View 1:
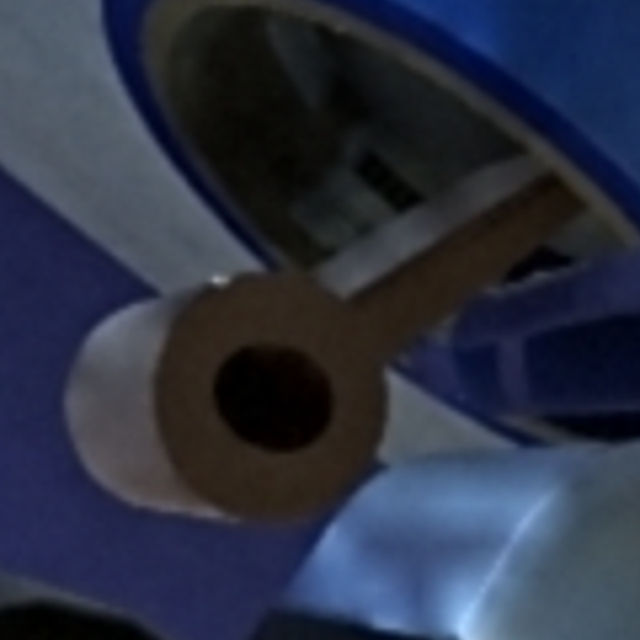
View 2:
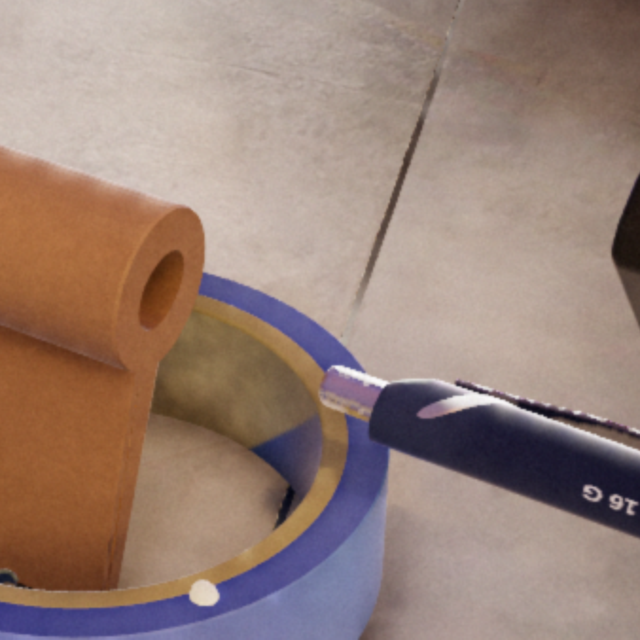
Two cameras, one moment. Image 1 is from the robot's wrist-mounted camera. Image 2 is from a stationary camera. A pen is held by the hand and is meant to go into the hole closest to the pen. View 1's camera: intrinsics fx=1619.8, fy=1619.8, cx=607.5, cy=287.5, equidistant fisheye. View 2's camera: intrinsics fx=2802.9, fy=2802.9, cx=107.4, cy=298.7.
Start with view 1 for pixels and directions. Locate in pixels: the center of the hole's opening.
x=274, y=397
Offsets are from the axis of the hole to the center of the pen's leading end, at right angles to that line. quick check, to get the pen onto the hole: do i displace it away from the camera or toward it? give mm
toward the camera, 4.7 mm
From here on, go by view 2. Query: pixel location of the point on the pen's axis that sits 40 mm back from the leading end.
x=578, y=474
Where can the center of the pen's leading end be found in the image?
x=324, y=382
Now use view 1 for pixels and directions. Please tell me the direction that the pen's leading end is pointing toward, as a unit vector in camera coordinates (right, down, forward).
[-0.53, 0.10, 0.84]
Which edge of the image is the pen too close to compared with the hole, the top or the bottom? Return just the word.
top
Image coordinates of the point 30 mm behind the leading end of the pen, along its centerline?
x=616, y=338
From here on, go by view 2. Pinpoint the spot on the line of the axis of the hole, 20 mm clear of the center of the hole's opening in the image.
x=278, y=330
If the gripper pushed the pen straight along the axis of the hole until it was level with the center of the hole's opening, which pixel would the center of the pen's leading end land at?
x=154, y=322
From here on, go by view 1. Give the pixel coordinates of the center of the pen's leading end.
x=434, y=362
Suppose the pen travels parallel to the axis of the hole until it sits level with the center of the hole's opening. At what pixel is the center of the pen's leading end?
x=315, y=374
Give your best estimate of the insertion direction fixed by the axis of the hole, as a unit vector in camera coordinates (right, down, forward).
[-0.52, 0.08, 0.85]
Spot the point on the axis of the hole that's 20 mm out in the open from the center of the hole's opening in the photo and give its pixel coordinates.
x=348, y=392
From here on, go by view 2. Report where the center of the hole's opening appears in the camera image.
x=161, y=290
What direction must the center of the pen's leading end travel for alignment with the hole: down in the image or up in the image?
Up
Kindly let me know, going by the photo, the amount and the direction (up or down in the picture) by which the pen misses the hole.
Down, 4.9 mm
